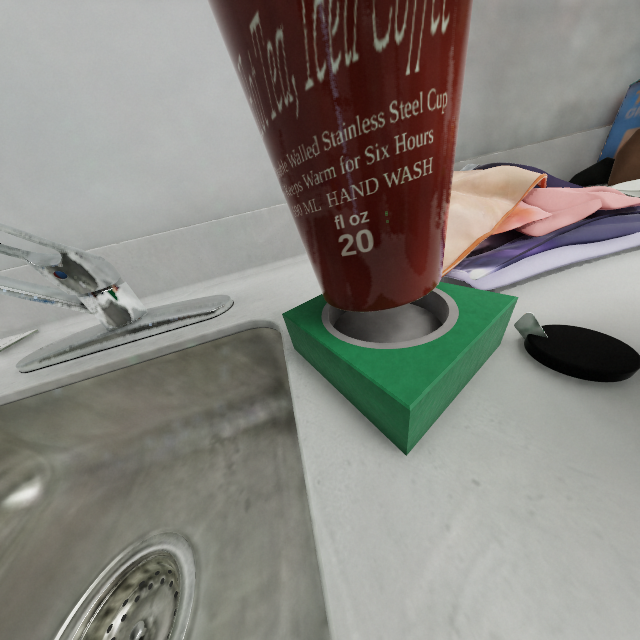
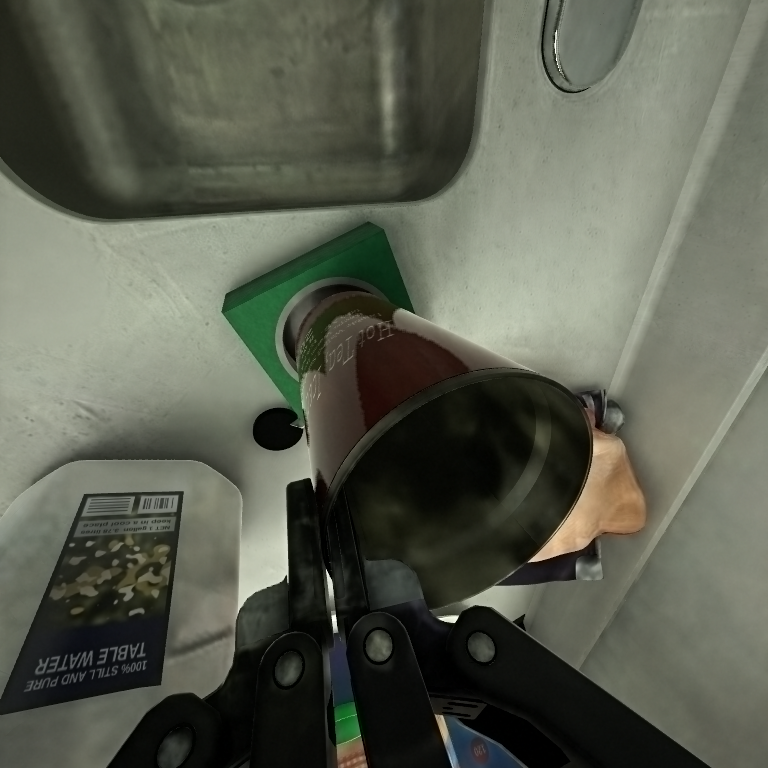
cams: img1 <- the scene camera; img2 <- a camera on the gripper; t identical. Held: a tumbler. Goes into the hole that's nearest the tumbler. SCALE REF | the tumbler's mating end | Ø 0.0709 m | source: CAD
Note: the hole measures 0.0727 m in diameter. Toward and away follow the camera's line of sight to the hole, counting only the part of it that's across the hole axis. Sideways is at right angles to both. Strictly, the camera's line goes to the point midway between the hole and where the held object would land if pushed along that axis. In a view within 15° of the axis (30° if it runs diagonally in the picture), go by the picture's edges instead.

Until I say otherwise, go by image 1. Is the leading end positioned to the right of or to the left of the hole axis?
Left

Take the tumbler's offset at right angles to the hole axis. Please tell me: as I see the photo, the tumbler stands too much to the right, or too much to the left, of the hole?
Too much to the left

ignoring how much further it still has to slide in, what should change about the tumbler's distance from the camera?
make it closer

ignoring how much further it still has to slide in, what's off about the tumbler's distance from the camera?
it's too far

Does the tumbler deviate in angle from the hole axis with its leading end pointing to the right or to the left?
Right
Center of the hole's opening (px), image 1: (382, 306)
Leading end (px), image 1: (376, 283)
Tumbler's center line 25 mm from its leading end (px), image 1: (370, 242)
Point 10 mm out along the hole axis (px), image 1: (382, 292)
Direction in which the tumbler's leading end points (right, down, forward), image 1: [0.28, 0.81, 0.51]
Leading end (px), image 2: (351, 346)
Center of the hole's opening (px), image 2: (340, 339)
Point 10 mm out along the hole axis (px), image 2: (342, 345)
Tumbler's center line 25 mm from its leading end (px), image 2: (362, 361)
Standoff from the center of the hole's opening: 15 mm
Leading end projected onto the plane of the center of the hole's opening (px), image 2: (346, 336)
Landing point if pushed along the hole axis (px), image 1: (377, 303)
